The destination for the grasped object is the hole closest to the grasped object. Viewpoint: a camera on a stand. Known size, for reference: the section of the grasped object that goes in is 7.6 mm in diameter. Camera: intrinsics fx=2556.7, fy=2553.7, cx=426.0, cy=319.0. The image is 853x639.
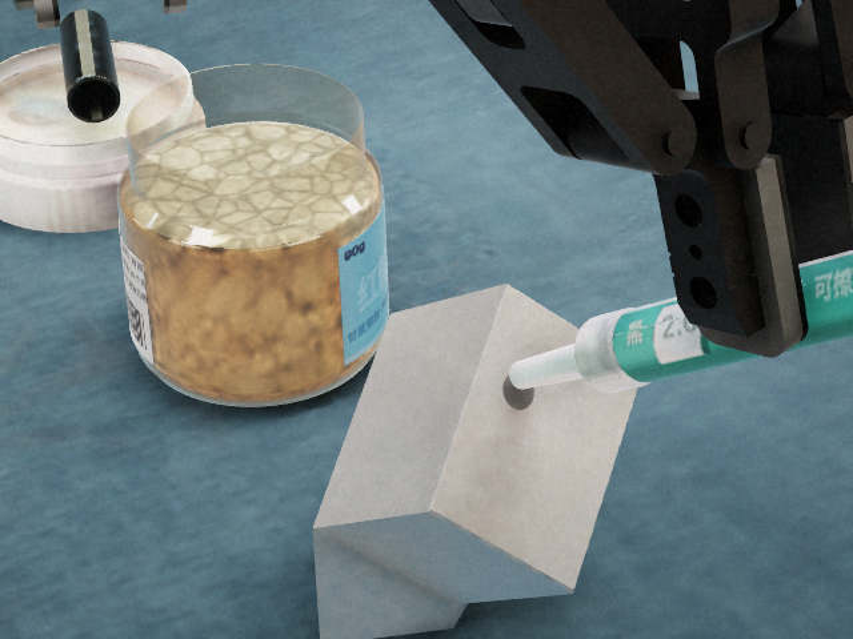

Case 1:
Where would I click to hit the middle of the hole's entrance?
(518, 390)

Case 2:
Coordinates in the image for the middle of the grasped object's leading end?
(520, 375)

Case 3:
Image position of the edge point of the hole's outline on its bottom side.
(522, 409)

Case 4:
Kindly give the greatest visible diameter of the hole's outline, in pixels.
39 px

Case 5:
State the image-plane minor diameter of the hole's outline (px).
31 px

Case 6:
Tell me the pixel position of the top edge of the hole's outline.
(514, 371)

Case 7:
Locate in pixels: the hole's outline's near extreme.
(503, 393)

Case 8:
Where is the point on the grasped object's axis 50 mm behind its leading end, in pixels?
(666, 339)

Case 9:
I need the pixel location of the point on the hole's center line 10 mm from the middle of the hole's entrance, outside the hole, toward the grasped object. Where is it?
(547, 384)

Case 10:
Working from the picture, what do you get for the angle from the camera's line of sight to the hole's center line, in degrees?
37 degrees

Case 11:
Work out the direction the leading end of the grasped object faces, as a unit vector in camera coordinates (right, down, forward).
[-0.54, 0.16, 0.83]

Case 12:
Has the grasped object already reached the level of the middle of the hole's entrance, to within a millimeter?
yes

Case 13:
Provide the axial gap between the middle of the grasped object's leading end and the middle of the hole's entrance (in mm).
0.8 mm

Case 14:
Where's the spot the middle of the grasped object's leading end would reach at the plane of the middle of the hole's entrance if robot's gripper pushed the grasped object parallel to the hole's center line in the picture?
(518, 375)

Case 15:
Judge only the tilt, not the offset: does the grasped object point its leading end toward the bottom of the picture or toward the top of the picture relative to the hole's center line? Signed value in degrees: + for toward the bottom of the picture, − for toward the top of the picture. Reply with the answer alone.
1

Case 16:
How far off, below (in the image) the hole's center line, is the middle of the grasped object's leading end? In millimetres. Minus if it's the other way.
-3.1

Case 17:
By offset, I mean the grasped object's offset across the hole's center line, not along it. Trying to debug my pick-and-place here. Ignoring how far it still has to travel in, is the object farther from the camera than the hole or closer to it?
Farther

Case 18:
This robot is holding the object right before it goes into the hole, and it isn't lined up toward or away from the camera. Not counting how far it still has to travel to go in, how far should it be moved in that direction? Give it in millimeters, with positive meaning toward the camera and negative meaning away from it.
+0.7 mm

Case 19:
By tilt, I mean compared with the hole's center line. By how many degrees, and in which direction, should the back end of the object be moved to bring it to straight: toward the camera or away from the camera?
2°, away from the camera

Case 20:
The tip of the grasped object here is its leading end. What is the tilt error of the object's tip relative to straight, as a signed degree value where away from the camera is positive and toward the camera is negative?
+2°

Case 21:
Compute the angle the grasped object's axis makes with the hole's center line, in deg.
2 degrees
